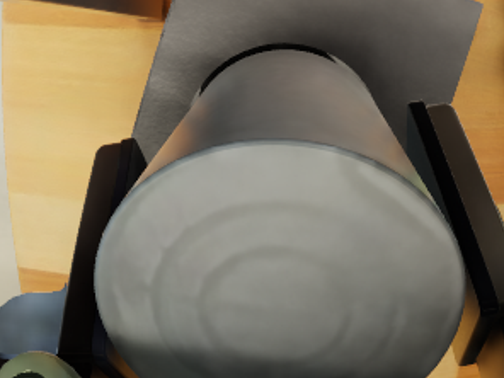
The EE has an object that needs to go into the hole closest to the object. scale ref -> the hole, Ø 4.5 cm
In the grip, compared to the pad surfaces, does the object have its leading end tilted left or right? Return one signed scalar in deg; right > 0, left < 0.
0
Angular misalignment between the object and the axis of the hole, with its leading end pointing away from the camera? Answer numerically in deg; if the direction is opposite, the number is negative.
-2
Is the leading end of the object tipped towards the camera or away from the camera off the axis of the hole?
towards
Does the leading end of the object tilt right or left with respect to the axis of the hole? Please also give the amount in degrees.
right, 6°
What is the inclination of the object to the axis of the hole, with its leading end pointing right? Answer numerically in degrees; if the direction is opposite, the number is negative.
6
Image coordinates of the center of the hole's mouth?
[283, 142]
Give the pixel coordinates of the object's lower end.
[285, 146]
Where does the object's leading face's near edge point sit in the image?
[261, 52]
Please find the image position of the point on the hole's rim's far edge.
[307, 230]
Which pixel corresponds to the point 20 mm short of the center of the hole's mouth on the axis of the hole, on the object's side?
[290, 169]
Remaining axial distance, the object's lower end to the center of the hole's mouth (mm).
3.5 mm
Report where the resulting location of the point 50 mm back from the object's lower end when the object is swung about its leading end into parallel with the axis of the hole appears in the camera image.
[313, 245]
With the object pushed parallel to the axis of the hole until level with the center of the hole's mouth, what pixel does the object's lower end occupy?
[284, 142]
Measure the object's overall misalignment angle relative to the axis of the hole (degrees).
6°
